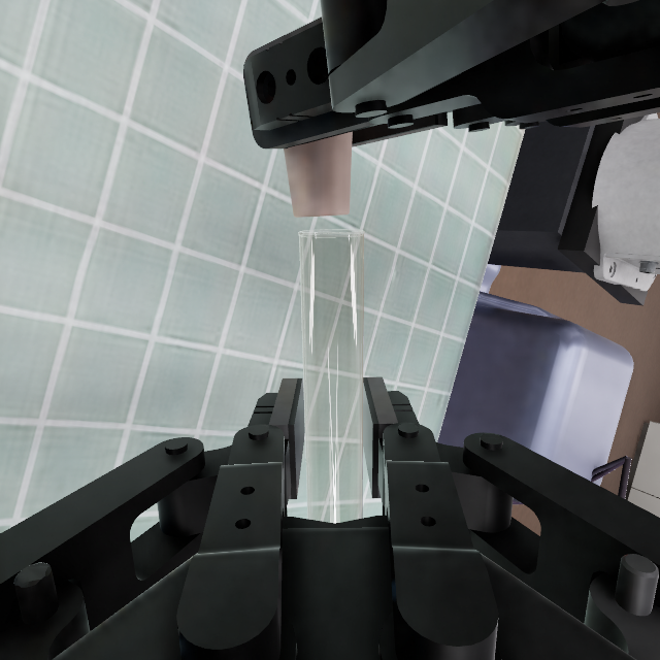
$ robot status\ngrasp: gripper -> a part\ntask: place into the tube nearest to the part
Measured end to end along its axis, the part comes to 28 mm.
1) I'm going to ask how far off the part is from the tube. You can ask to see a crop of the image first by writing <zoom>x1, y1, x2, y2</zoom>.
<zoom>230, 120, 370, 260</zoom>
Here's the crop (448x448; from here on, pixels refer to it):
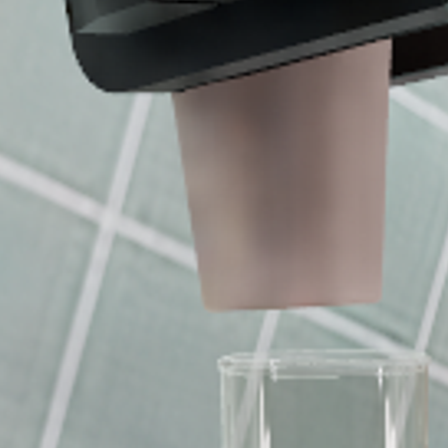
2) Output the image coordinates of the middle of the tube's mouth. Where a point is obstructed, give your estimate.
[324, 356]
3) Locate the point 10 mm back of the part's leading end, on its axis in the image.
[286, 187]
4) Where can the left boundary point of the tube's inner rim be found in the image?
[232, 357]
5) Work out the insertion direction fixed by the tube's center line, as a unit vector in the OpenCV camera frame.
[0.01, 0.97, 0.25]
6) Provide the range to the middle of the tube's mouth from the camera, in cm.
14.1 cm
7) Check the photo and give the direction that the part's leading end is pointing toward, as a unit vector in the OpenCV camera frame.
[0.06, 0.97, 0.23]
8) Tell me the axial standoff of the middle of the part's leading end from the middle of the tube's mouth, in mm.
4
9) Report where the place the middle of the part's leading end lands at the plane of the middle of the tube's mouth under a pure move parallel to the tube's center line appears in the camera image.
[294, 361]
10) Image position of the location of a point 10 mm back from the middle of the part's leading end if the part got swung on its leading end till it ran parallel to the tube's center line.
[290, 186]
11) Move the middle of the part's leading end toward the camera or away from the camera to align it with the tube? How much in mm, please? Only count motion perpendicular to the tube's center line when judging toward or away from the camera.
Can't tell exactly from this view: probably between 11 mm toward and 13 mm away. A closer look or another angle would help.
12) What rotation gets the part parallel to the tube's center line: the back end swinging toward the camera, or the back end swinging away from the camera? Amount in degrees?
2° toward
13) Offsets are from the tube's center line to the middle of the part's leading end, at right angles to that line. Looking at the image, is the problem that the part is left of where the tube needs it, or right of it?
It's left of it.
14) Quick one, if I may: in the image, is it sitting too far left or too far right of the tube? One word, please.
left
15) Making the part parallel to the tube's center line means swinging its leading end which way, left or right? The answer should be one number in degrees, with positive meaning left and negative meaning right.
2
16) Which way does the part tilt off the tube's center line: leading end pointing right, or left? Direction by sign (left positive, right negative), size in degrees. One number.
-2
